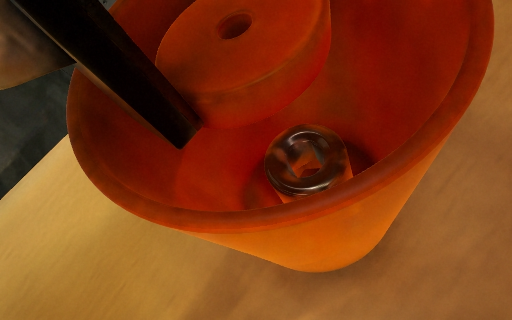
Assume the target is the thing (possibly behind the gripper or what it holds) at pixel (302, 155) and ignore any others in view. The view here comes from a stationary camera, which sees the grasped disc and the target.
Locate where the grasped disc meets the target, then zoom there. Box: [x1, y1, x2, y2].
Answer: [150, 0, 420, 270]
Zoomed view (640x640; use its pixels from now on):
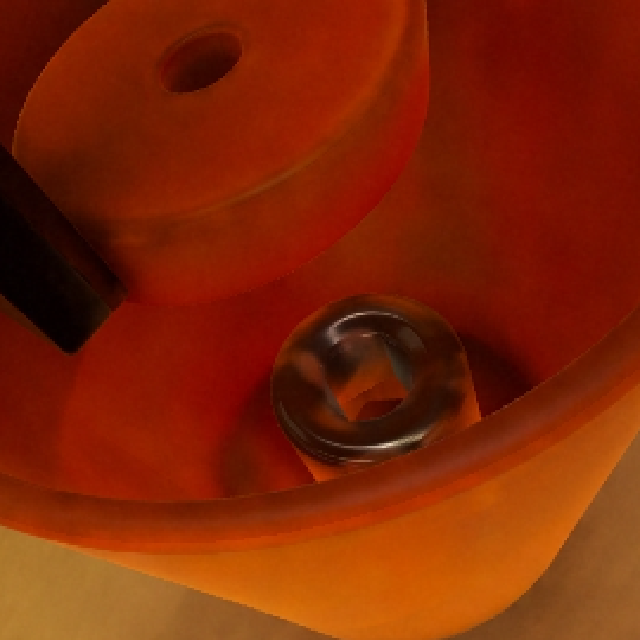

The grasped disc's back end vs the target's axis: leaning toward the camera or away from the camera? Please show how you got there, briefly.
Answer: Lower end at x=230, y=144
10 mm back along its center line: x=185, y=57
If it were straight, that would be at x=190, y=57
The difference has a component of 2.5 px away from the camera
At about 7.34 px/mm, that's 2.5 / 7.34 = 0.3 mm
Its back end leans asin(0.3 / 10) = 2° that way, so its lower end points toward the camera
So: Away

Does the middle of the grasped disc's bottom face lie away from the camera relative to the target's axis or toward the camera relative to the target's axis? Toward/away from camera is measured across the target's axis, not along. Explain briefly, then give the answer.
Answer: Lower end at x=230, y=144, target at x=362, y=369
Gap along the axis ≈ 42.4 mm
Pushed straight on, it lands at x=330, y=367
Its miss has a component of 14.0 px away from the camera
Scale that way ≈ 6.23 px/mm
Offset = 14.0 / 6.23 = 2.2 mm
So: Away

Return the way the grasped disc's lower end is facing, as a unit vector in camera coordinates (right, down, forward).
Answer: [0.35, 0.49, 0.80]
